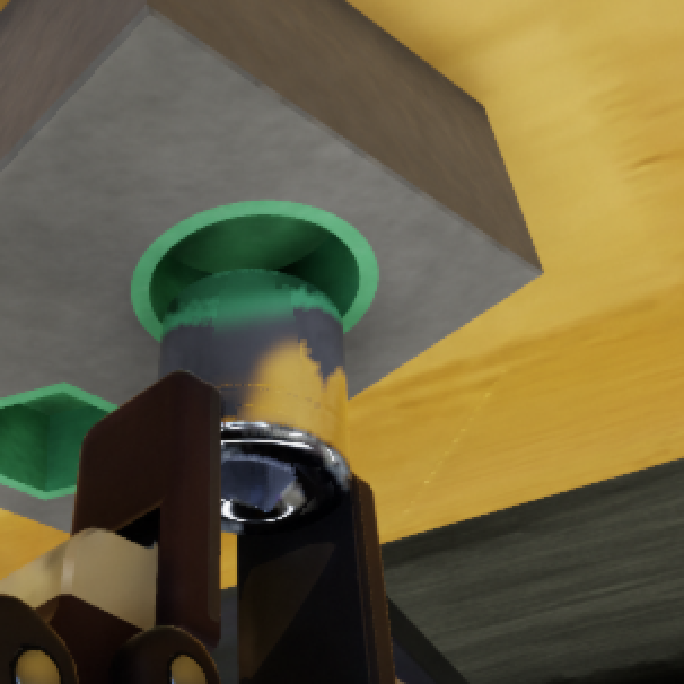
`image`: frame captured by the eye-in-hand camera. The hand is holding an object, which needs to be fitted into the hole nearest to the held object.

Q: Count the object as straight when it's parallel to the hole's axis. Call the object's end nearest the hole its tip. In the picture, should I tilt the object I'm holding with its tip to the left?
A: Yes
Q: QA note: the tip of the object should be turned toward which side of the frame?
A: Left
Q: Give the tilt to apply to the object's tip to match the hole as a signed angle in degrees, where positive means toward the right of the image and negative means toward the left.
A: -6°
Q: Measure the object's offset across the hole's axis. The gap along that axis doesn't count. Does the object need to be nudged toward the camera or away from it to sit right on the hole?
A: Toward it
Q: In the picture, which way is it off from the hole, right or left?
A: left
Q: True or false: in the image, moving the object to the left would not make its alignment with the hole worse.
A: False
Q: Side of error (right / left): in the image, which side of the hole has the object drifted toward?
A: Left
